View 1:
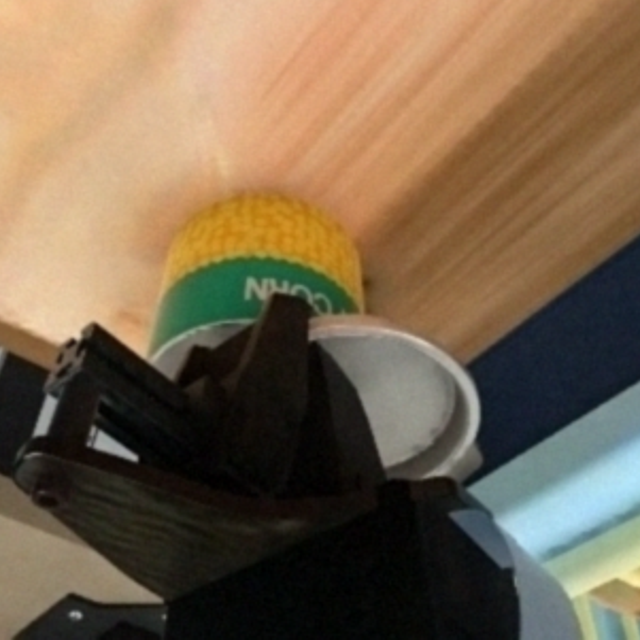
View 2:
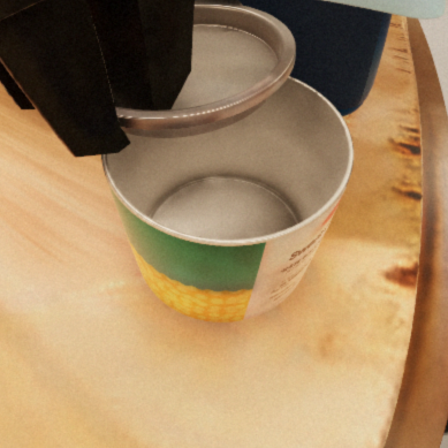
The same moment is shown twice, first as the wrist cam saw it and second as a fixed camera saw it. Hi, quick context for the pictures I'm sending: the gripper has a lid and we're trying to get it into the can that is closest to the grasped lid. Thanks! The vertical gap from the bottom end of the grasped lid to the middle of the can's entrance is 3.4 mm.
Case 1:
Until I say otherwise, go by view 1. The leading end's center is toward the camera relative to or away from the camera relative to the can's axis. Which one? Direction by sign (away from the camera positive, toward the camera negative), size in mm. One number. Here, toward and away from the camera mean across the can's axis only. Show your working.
View 1: leading end at (344, 397), can at (253, 403)
View 2: leading end at (181, 71), can at (228, 131)
Let g be the gap along the axis, d the offset away from view 1's camera, and s the offset to the right in view 1
s ≈ 22.8 mm
In view 1 it looks -3.2 mm out along the axis: 0.77 g + 0.63 d - 0.05 s = -3.2
In view 2 it looks -13.3 mm across the axis (right is positive): 0.96 d - 0.26 s = -13.3
Solving: g = 3.6 mm, d = -7.7 mm
Final answer: -7.7
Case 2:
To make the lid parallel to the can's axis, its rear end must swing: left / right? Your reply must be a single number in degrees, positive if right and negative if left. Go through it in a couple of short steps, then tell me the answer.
Leading end at (344, 397)
10 mm back along its center line: (347, 428)
If it were straight, that would be at (346, 429)
The difference has a component of 0.9 px right
At about 4.25 px/mm, that's 0.9 / 4.25 = 0.2 mm
Its rear end leans asin(0.2 / 10) = 1° that way, so its leading end points left
Final answer: -1
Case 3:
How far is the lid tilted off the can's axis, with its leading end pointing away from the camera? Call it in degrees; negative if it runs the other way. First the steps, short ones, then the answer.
If it were straight, the lid would be seen about 50° from end-on
It's seen about 46° from end-on
Its rear end leans 50 - 46 = 4° toward the camera, so its leading end points away from the camera
Final answer: +4
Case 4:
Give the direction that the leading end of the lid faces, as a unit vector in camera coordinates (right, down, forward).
[0.06, -0.59, 0.81]
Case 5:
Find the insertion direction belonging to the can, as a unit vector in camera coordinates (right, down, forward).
[0.07, -0.64, 0.77]
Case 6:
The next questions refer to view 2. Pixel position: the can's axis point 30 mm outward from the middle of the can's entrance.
(230, 10)
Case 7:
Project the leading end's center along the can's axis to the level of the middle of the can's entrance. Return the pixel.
(182, 81)
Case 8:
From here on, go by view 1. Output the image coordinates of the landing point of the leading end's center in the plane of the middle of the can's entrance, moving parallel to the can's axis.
(343, 386)
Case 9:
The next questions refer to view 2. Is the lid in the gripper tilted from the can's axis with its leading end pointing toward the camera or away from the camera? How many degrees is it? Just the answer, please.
Toward, 1°
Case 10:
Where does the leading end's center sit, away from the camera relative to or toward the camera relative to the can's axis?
Away
